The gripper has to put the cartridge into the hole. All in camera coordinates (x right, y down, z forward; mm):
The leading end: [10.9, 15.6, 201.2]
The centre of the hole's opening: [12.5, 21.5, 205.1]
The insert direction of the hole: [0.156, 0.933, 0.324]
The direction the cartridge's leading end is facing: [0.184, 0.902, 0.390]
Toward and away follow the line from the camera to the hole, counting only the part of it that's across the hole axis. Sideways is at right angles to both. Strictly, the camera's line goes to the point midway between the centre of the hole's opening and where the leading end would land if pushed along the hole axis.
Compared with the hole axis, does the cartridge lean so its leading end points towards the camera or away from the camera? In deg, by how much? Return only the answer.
Away, 4.1 degrees
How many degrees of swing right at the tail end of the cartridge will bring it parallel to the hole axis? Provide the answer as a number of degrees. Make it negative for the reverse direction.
+1.7
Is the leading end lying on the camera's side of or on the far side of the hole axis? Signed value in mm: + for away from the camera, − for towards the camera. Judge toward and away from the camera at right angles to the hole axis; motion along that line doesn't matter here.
-1.8
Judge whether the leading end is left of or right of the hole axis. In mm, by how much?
Left, 0.5 mm
